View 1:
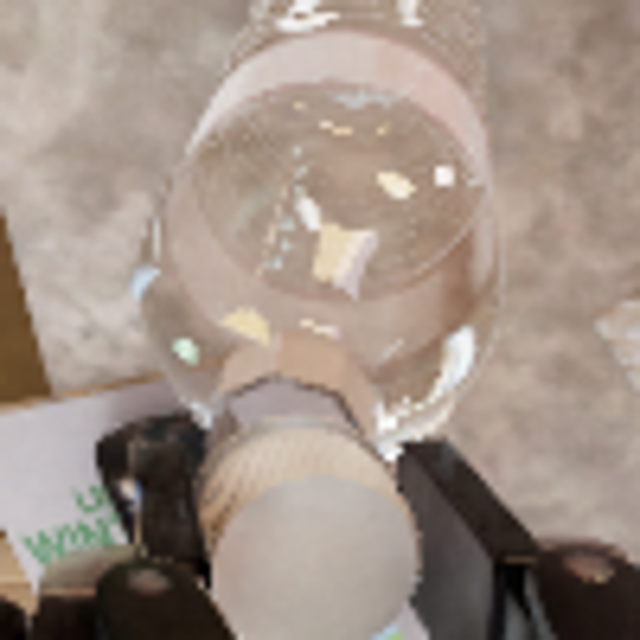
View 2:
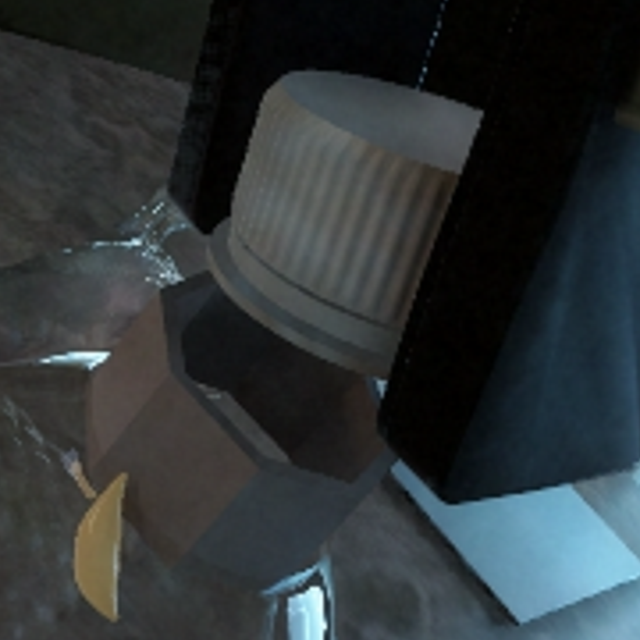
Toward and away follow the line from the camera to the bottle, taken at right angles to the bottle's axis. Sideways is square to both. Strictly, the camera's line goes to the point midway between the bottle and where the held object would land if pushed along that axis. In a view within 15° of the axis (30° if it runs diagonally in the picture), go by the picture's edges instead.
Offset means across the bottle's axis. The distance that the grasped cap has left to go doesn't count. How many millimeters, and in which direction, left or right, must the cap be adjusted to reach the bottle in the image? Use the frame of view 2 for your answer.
2.0 mm, left
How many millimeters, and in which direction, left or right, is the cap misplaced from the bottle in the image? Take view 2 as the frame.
2.0 mm, right
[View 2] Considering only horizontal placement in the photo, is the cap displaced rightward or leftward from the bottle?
It's displaced rightward.
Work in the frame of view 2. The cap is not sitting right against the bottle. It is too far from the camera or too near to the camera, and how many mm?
Too far from the camera, by 6.1 mm.
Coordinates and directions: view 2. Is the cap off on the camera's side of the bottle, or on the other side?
the other side
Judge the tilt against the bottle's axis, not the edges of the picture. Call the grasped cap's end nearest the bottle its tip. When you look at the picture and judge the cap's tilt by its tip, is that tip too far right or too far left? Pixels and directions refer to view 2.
The tip is too far right.
